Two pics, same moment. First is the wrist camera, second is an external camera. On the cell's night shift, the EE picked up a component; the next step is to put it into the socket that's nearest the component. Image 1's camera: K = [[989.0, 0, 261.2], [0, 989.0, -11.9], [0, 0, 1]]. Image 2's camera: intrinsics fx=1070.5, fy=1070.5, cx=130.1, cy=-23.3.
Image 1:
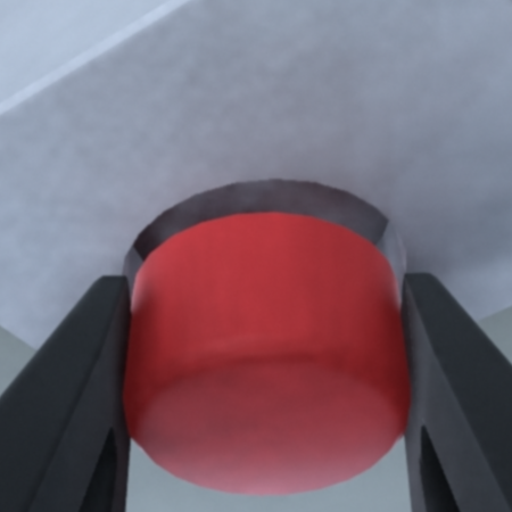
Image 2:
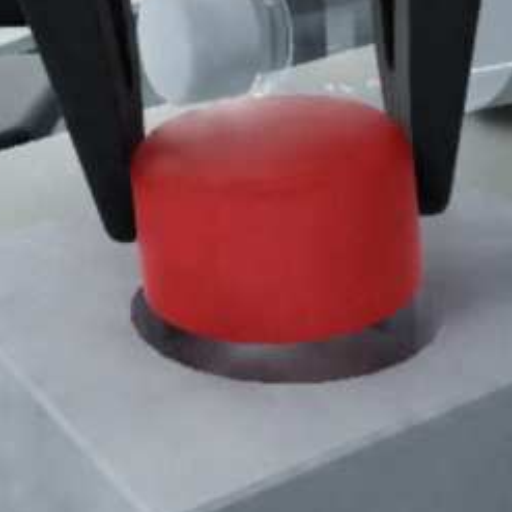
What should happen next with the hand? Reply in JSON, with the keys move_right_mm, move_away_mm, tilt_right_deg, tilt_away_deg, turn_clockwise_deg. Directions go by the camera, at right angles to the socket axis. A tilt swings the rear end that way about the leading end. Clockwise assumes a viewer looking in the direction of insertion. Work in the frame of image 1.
{"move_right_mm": 0.2, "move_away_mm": 0.6, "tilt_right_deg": 4, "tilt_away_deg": -1, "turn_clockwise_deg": 0}
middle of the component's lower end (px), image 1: [265, 298]
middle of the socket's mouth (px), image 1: [265, 278]
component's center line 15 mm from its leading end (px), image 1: [267, 424]
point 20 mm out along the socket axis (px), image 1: [279, 440]
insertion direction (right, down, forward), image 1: [-0.07, -0.59, 0.81]
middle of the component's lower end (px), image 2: [280, 271]
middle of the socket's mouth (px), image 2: [283, 302]
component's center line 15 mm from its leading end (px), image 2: [266, 141]
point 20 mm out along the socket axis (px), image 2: [276, 125]
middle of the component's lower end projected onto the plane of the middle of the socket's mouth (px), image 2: [281, 300]
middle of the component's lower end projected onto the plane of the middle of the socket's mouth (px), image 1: [263, 275]

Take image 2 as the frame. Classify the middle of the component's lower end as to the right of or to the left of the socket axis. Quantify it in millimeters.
left, 0.2 mm

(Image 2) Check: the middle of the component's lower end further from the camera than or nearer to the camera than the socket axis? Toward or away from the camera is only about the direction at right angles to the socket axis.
further
